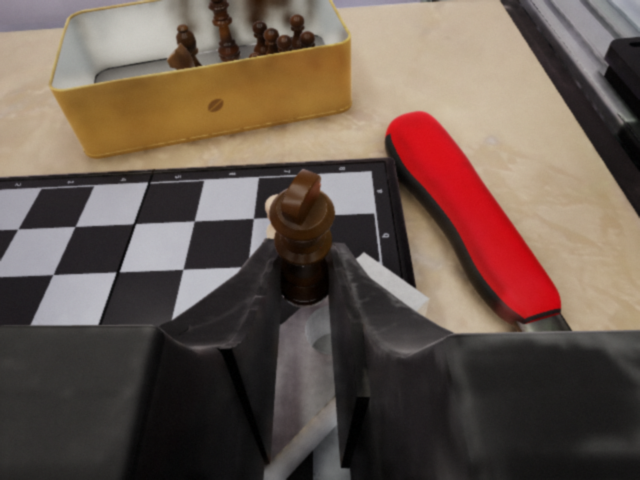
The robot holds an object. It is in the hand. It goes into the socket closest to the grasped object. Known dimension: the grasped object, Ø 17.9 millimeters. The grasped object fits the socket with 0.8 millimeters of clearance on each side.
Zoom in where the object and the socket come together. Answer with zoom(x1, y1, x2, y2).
zoom(200, 110, 480, 390)
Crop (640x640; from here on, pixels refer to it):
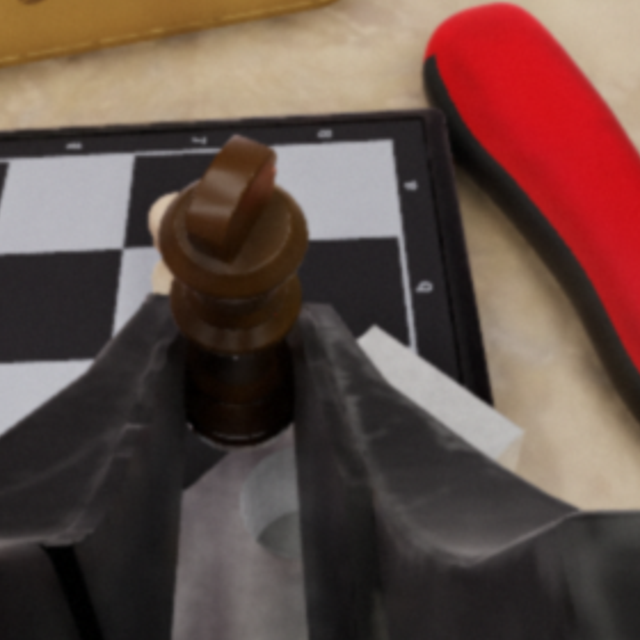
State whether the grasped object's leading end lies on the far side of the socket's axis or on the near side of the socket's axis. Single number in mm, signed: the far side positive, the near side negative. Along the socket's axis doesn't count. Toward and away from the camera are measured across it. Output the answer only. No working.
8.6
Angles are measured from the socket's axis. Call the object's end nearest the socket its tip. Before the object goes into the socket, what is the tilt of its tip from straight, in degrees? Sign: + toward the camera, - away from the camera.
-9°
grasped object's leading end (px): (240, 400)
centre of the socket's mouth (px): (302, 500)
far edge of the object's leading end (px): (235, 348)
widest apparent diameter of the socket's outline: 125 px
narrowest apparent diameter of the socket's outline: 112 px
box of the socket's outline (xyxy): [240, 446, 365, 558]
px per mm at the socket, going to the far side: 5.7
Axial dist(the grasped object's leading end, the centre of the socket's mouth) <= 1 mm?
no
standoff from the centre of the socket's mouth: 17.0 mm
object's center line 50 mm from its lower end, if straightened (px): (202, 150)
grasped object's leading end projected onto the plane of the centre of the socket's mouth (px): (248, 458)
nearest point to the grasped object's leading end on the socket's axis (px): (298, 443)
